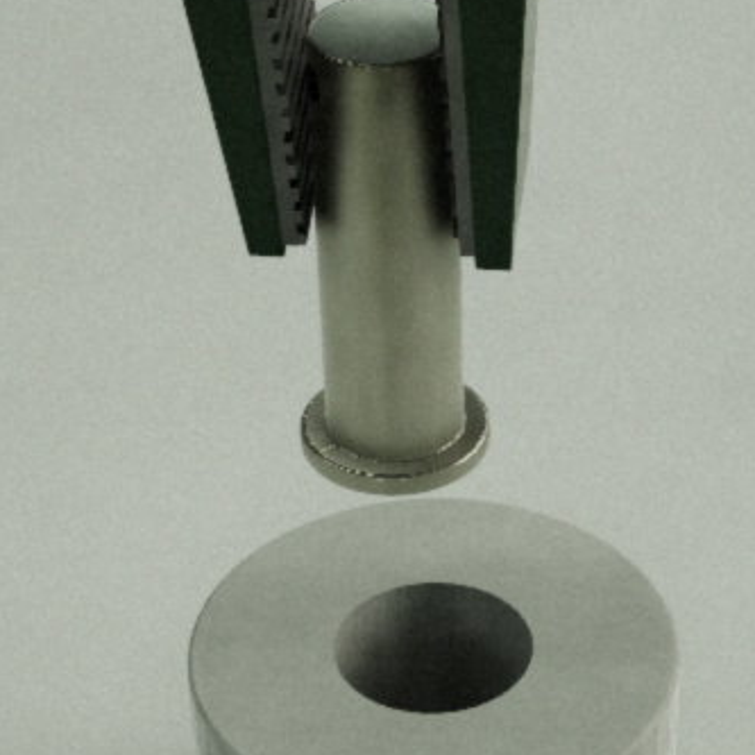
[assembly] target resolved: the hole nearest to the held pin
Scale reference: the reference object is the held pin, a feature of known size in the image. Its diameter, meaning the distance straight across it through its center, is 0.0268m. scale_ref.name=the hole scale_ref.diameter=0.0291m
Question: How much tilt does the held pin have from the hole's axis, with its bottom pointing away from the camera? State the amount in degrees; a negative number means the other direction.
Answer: 0.0

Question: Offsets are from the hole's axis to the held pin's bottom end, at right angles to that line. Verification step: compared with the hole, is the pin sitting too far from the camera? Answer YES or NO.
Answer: YES

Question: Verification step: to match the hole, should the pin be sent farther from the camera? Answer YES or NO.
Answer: NO

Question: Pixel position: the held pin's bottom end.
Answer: (395,439)

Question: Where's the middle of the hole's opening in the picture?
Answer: (433,646)

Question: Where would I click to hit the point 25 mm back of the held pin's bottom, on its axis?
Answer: (390,292)

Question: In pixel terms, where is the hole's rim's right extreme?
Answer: (533,643)

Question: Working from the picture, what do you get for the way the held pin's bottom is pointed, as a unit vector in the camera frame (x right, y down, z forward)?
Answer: [0.02, 0.77, 0.64]

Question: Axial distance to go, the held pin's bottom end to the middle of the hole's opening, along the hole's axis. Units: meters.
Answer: 0.0297 m

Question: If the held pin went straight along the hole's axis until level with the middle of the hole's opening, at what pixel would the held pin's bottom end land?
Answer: (401,600)

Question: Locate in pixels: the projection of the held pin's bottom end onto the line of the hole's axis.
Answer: (429,484)

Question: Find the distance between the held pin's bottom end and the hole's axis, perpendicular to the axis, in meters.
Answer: 0.0115
